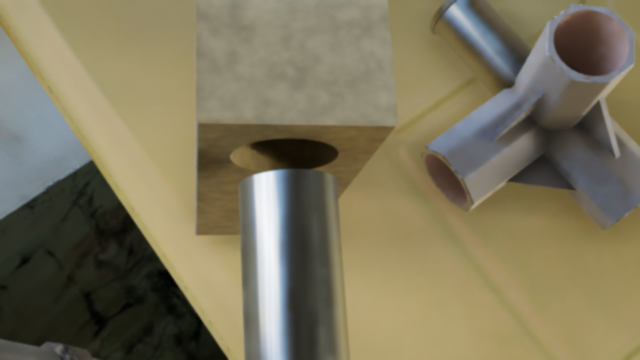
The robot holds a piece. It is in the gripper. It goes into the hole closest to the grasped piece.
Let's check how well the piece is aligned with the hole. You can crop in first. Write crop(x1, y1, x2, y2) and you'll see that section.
crop(160, 50, 470, 360)
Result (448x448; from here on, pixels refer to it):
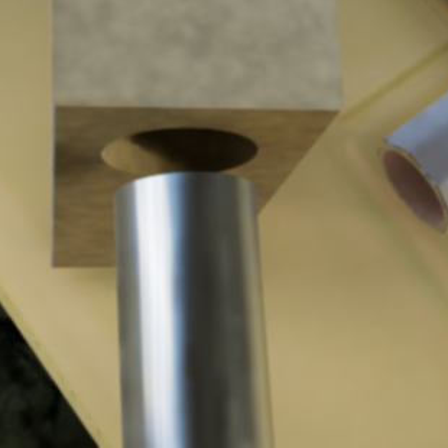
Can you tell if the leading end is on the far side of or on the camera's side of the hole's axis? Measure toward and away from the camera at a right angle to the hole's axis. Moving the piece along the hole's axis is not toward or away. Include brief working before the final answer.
Leading end at [184, 191], hole at [180, 153]
Gap along the axis ≈ 7.2 mm
Pushed straight in, it lands at [182, 146]
Its miss has a component of 7.4 px towards the camera
Scale that way ≈ 2.0 px/mm
Offset = 7.4 / 2.0 = 3.7 mm
So: Camera's side
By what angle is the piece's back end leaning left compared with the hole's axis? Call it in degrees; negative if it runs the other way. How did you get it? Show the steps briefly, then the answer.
Leading end at [184, 191]
30 mm back along its center line: [196, 391]
If it were straight, that would be at [192, 391]
The difference has a component of 3.6 px right
At about 6.95 px/mm, that's 3.6 / 6.95 = 0.5 mm
Its back end leans asin(0.5 / 30) = 1° that way, so its leading end points left
So: -1
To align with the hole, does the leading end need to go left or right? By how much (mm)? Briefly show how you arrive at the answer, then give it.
Leading end at [184, 191], hole at [180, 153]
Gap along the axis ≈ 7.2 mm
Pushed straight in, it lands at [182, 146]
Its miss has a component of 3.1 px right
Scale that way ≈ 6.41 px/mm
Offset = 3.1 / 6.41 = 0.5 mm
So: 0.5 mm left
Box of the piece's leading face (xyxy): [113, 170, 255, 209]
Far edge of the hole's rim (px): [181, 176]
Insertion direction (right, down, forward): [-0.05, -0.96, 0.27]
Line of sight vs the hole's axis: 72 deg
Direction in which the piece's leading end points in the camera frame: [-0.07, -0.96, 0.27]
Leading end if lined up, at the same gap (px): [181, 197]
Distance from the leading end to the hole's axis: 3.7 mm
